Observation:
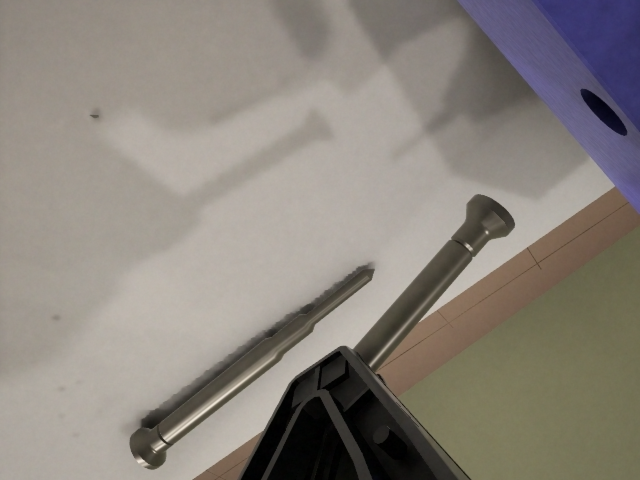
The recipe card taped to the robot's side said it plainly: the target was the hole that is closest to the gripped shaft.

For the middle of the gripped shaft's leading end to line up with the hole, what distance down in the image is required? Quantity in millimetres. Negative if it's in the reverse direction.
-1.1
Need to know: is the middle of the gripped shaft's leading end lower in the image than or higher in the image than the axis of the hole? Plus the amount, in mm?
lower, 1.1 mm
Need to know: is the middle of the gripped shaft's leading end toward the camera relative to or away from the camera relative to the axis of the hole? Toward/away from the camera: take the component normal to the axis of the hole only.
away
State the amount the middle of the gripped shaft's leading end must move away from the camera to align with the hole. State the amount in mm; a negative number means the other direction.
-5.1
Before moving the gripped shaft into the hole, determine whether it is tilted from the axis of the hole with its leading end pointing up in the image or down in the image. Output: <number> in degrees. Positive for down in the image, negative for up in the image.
-8
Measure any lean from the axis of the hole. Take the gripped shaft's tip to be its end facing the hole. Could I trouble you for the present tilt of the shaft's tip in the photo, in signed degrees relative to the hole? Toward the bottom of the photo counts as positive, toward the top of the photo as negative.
-8°
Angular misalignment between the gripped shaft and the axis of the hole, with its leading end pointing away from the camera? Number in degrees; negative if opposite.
24
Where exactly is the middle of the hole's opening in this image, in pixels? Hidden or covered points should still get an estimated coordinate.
(603,112)
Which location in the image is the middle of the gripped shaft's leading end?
(494,210)
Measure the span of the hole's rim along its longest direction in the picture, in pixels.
65 px
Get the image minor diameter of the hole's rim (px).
16 px
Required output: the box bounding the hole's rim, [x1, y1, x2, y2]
[580, 88, 627, 136]
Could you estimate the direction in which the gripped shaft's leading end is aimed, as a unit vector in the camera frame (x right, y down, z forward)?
[0.67, -0.72, 0.16]
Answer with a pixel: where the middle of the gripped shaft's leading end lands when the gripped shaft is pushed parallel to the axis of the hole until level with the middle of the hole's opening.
(602,120)
